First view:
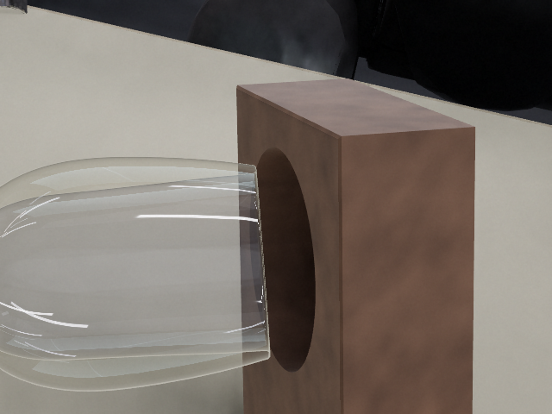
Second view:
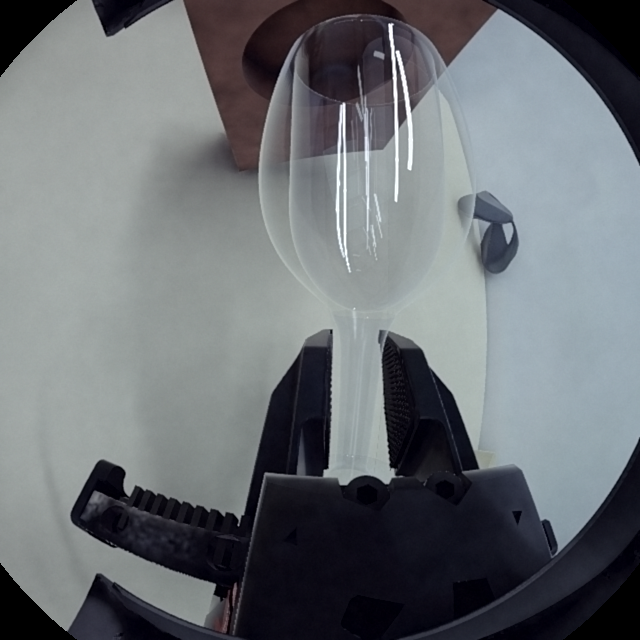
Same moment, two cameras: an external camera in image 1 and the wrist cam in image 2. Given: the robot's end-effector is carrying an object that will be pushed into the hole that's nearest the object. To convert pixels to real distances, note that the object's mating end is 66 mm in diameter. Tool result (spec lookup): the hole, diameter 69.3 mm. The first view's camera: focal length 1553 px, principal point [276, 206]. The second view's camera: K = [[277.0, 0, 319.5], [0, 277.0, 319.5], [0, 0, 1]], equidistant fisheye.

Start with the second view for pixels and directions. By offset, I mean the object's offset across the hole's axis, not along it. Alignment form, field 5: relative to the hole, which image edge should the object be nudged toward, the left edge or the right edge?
Left edge
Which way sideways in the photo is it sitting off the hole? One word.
right
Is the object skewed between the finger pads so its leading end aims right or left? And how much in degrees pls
Right, 1°
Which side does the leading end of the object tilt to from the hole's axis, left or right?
Right
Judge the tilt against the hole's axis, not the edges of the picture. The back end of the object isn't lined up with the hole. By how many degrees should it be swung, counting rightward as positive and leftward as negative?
+15°
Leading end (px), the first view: [263, 261]
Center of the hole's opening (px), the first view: [280, 259]
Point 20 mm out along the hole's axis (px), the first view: [217, 265]
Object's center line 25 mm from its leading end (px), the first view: [180, 268]
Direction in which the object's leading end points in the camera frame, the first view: [1.00, -0.08, 0.02]
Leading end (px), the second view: [365, 67]
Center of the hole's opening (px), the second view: [330, 59]
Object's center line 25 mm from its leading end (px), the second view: [366, 114]
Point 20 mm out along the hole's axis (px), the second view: [344, 92]
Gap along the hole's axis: 8.5 mm
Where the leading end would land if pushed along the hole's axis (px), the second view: [358, 54]
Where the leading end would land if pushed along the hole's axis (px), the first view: [290, 259]
